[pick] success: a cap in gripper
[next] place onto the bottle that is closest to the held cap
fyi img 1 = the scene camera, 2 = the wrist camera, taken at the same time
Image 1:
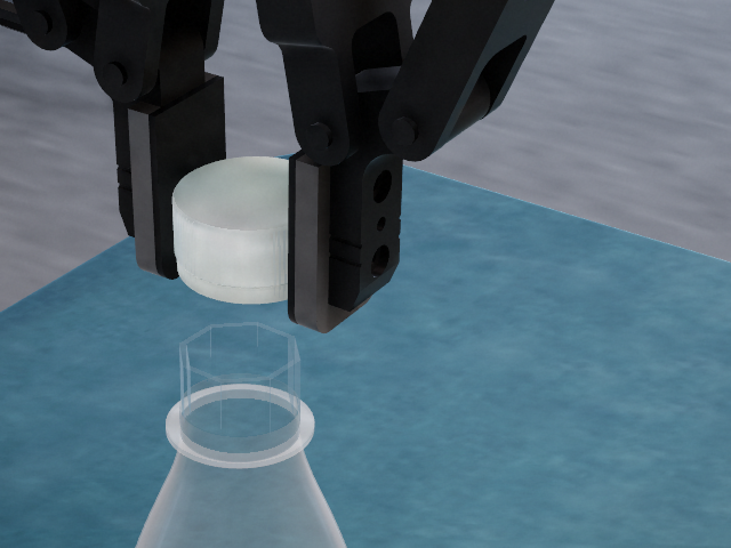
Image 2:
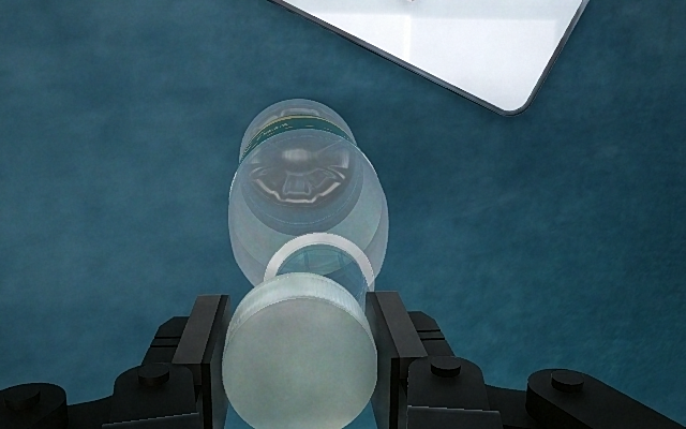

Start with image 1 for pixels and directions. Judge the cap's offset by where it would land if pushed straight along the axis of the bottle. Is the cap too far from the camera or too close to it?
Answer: Too close to the camera, by 7.2 mm.
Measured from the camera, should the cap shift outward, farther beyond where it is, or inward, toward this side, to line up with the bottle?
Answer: Outward
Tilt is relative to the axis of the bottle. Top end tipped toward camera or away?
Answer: toward
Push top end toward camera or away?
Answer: away
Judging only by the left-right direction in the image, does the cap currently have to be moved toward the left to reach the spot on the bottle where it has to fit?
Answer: Yes
